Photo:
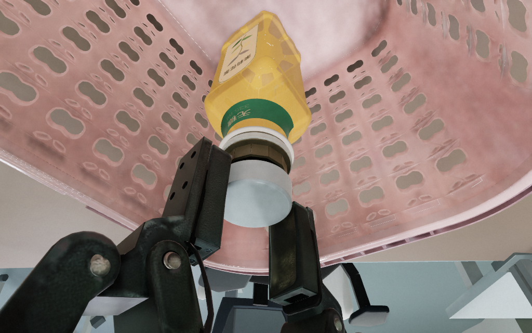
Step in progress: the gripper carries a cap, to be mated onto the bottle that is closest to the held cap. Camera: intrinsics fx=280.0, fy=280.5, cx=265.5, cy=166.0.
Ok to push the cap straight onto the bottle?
No. Shift the cap 3.1 mm towards the camera. Then slide it straight on.
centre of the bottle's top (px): [254, 178]
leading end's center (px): [253, 186]
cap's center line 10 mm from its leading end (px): [253, 202]
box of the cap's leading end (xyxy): [215, 159, 291, 209]
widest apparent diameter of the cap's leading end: 76 px
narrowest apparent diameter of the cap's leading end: 50 px
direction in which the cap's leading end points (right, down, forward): [0.01, -0.71, 0.70]
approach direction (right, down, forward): [0.01, -0.71, 0.71]
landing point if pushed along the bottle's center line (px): [254, 182]
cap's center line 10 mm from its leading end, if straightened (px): [253, 202]
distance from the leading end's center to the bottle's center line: 3.1 mm
